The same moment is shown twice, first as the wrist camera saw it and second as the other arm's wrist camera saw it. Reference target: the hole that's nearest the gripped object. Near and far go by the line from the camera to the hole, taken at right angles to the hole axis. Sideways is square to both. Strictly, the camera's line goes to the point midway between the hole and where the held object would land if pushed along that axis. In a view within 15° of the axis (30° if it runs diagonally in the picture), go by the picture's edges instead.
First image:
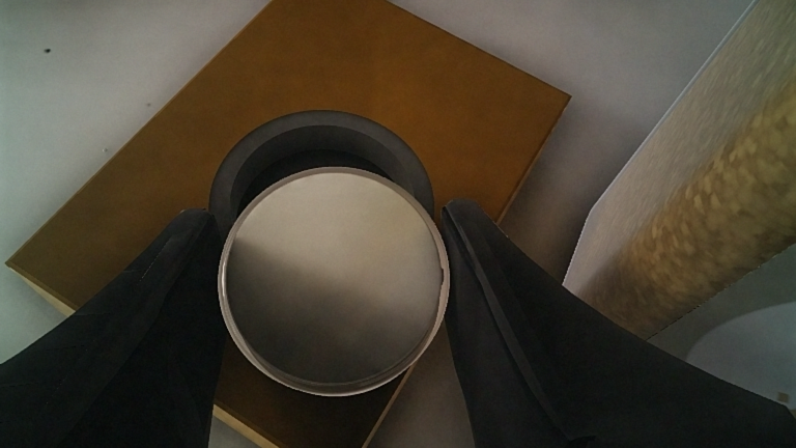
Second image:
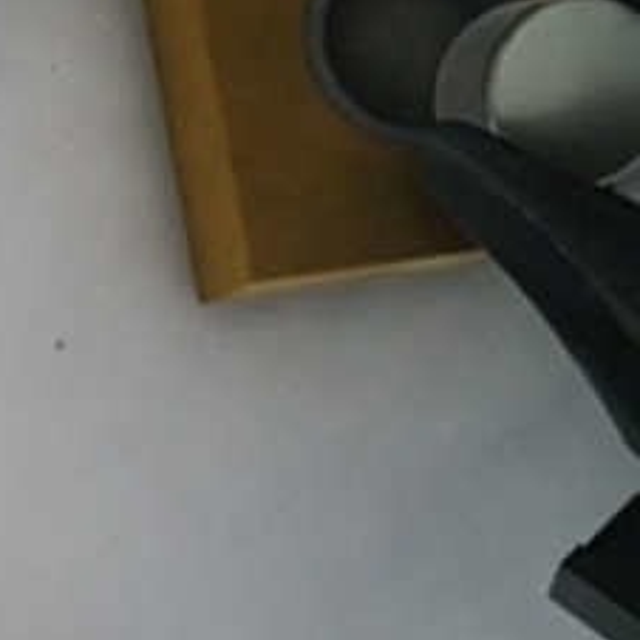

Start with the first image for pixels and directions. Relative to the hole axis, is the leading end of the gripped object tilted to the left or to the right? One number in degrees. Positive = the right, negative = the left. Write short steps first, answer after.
Leading end at x=337, y=290
10 mm back along its center line: x=336, y=280
If it were straight, that would be at x=338, y=269
The difference has a component of 2.4 px to the left
At about 5.68 px/mm, that's 2.4 / 5.68 = 0.4 mm
Its back end leans asin(0.4 / 10) = 2° that way, so its leading end points to the right
Final answer: 2

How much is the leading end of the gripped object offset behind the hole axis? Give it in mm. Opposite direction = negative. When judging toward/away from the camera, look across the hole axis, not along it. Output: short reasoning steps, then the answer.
The first image: leading end at x=337, y=290, hole at x=323, y=200
The second image: leading end at x=524, y=99, hole at x=417, y=35
Let g be the gap along the axis, d the offset away from the first image's camera, and s the offset to the right in the first image
s ≈ 2.9 mm
In the first image it looks -17.2 mm out along the axis: 0.48 g + 0.87 d - 0.02 s = -17.2
In the second image it looks 9.6 mm out along the axis: 0.51 g - 0.15 d + 0.84 s = 9.6
Solving: g = 7.1 mm, d = -23.6 mm
Final answer: -23.6

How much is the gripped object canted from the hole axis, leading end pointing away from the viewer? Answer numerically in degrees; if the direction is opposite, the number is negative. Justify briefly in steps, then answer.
If it were straight, the gripped object would be seen about 21° from end-on
It's seen about 10° from end-on
Its back end leans 21 - 10 = 11° toward the viewer, so its leading end points away from the viewer
Final answer: 11
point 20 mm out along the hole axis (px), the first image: x=322, y=149
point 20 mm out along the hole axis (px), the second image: x=467, y=4
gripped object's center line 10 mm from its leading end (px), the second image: x=557, y=94
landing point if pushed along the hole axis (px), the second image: x=506, y=108
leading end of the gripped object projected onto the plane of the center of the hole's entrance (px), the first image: x=337, y=302
